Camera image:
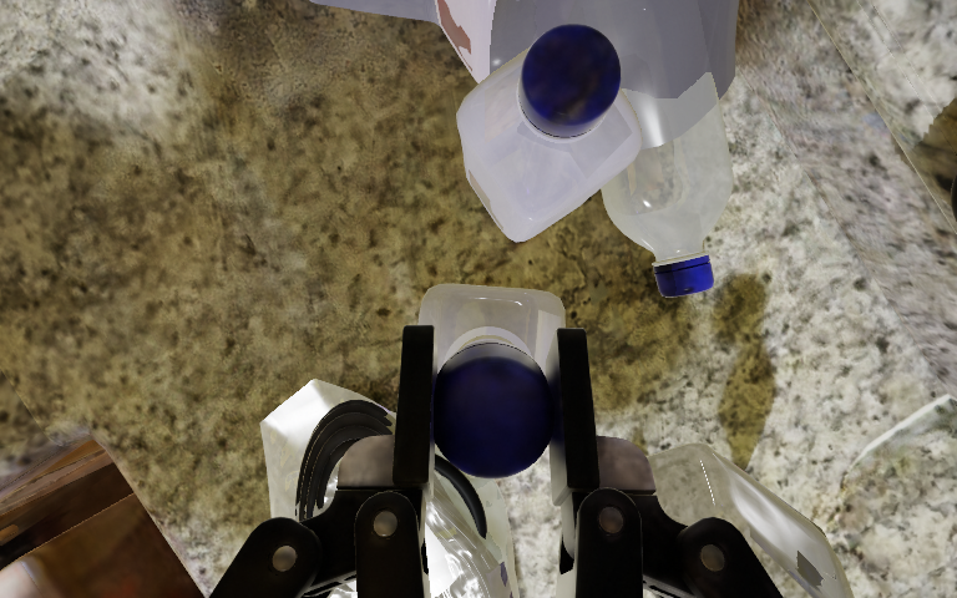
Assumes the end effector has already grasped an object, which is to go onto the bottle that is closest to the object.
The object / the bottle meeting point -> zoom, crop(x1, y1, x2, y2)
crop(400, 290, 590, 480)
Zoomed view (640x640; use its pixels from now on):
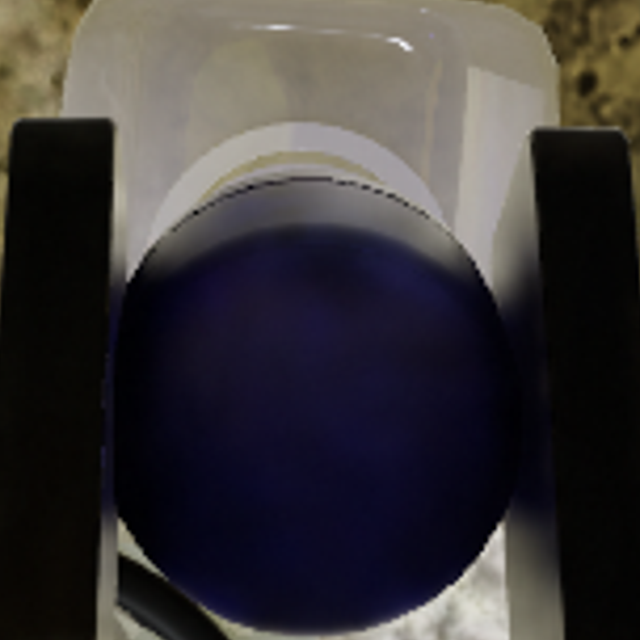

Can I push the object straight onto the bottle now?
Not yet. Tilt the object's back end 9 degrees up in the image, pivoting on its leading end. Then slide it straight on.
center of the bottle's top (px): (299, 307)
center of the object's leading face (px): (305, 357)
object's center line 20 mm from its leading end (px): (313, 461)
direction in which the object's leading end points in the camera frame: [0.00, -0.17, 0.99]
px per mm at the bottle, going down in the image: 11.0

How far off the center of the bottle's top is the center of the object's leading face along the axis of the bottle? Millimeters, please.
Hard to tell when looking along the axis: roughly 13 to 31 mm. A side view would settle it.
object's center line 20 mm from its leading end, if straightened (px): (309, 418)
